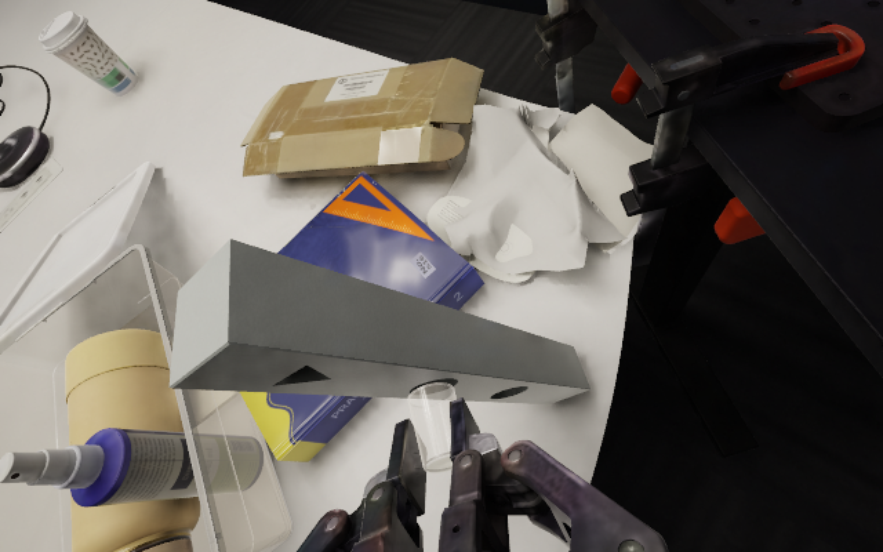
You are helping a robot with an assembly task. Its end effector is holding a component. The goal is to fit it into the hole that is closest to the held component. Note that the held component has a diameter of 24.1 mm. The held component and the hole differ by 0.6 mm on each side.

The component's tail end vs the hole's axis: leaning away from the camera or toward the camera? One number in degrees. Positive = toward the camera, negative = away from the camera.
+13.0

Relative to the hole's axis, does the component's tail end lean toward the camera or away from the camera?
toward

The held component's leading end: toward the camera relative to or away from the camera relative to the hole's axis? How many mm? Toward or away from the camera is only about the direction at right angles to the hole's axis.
Hard to tell from this view: probably between 7.0 mm toward and 5.0 mm away. I'd look again from closer, or from another side.

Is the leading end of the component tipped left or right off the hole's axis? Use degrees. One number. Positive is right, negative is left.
-0.9
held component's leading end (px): (431, 394)
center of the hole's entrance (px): (433, 387)
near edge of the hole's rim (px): (432, 380)
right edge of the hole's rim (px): (458, 381)
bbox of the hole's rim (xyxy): [409, 378, 458, 395]
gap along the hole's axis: 3.4 mm
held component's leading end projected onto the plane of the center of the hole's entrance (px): (429, 388)
